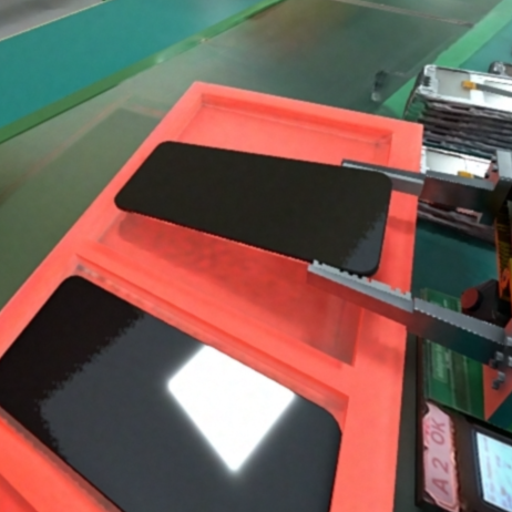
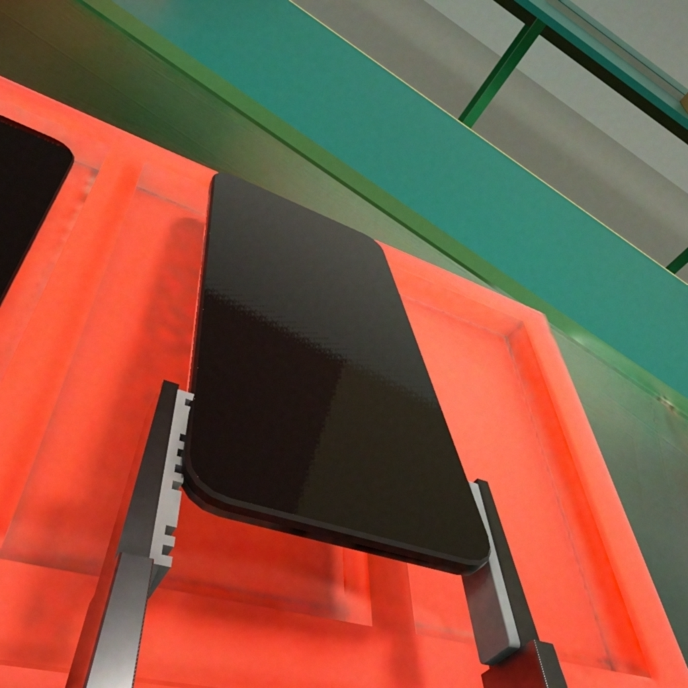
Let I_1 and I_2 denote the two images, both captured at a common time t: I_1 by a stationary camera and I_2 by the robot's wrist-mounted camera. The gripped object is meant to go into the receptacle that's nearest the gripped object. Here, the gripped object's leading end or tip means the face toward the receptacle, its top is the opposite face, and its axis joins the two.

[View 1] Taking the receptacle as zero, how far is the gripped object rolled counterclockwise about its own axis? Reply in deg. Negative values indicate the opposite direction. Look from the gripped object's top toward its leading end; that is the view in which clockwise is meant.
0
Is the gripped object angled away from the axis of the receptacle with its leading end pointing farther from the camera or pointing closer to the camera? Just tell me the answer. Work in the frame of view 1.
Closer
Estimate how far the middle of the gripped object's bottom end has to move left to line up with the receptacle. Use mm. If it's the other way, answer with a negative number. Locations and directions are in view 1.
9.8
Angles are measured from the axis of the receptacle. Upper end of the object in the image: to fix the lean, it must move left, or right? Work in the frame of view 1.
right
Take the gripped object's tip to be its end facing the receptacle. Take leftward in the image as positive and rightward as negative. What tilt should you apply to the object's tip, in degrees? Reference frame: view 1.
9°
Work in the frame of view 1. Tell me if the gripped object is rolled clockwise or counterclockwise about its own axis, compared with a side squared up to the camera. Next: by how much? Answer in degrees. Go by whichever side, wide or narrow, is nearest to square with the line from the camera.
29 deg clockwise
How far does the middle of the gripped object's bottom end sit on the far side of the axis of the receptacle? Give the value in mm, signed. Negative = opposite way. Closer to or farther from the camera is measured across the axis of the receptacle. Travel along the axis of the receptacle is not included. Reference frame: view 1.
15.6
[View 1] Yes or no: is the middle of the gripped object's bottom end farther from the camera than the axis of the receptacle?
Yes
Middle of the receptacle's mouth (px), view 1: [225, 234]
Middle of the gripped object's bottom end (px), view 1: [240, 196]
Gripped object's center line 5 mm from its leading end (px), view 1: [239, 190]
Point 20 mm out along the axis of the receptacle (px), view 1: [225, 214]
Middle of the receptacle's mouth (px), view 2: [233, 346]
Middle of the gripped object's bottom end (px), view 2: [311, 332]
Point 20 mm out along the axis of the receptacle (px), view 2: [259, 304]
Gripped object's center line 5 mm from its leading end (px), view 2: [318, 319]
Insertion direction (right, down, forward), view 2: [-0.50, 0.64, 0.58]
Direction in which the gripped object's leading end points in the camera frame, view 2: [-0.47, 0.75, 0.46]
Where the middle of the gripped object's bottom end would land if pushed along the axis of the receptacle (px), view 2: [283, 371]
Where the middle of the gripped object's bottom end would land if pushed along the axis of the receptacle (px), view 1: [240, 216]
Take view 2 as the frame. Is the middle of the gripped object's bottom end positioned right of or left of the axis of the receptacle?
Right
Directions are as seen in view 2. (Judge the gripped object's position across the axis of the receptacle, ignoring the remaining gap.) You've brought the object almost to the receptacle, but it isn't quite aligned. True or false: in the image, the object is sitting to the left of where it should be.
False
